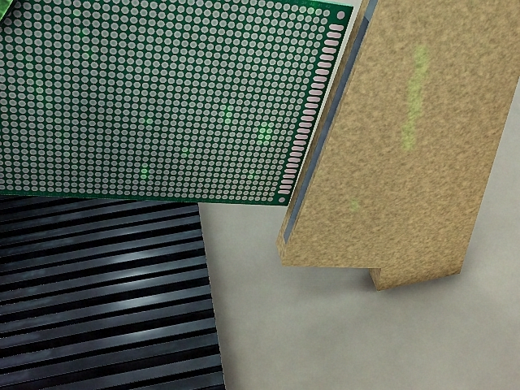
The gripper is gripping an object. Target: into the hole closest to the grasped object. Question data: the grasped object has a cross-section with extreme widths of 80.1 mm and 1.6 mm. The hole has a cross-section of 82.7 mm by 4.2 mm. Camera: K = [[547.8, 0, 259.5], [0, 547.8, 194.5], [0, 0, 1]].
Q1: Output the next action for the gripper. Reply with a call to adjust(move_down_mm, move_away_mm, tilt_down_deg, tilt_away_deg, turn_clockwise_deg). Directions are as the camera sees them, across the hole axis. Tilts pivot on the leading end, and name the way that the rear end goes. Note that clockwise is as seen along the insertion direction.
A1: adjust(5.3, -5.1, -1, 0, 1)
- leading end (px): (316, 118)
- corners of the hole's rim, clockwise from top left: (364, 15), (369, 21), (292, 226), (290, 218)
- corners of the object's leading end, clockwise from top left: (352, 5), (354, 7), (288, 206), (287, 203)
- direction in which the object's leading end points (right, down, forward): [0.96, 0.04, 0.29]
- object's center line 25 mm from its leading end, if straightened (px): (247, 110)
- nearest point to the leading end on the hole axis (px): (320, 134)
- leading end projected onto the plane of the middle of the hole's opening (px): (319, 118)
